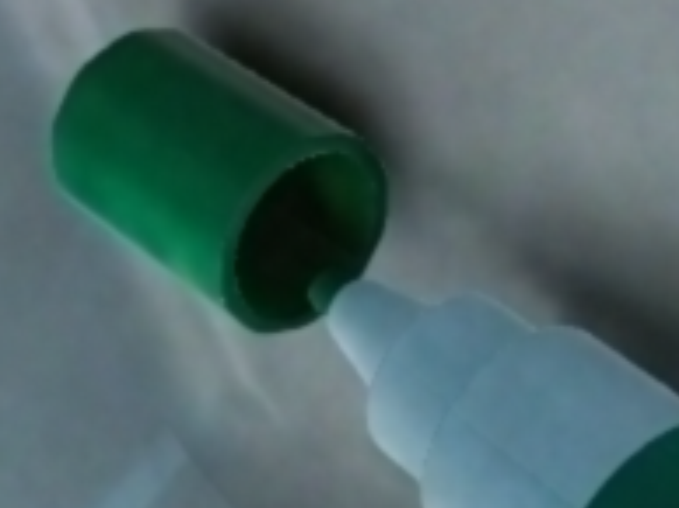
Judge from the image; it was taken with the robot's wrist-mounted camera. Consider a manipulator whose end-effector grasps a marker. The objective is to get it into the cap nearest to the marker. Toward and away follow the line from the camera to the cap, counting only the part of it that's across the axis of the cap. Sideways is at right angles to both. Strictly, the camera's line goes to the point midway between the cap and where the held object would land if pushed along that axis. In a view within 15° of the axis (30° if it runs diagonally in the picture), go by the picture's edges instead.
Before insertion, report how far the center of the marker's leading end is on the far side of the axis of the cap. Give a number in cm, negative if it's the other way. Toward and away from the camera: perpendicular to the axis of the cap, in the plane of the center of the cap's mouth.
0.4

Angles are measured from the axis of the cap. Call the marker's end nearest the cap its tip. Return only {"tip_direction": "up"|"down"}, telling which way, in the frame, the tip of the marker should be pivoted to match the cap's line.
{"tip_direction": "down"}

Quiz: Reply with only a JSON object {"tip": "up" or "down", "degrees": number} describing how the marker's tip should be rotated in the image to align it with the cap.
{"tip": "down", "degrees": 3}

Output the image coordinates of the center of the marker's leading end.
(322, 284)

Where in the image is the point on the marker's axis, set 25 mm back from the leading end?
(545, 457)

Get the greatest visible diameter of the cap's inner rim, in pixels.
182 px

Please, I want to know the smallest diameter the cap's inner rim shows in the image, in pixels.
116 px

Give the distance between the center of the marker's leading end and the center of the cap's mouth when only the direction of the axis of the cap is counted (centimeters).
0.1 cm

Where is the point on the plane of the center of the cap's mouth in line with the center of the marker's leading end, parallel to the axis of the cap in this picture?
(316, 280)

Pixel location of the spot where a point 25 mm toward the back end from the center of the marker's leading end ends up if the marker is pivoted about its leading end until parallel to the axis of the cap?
(558, 446)
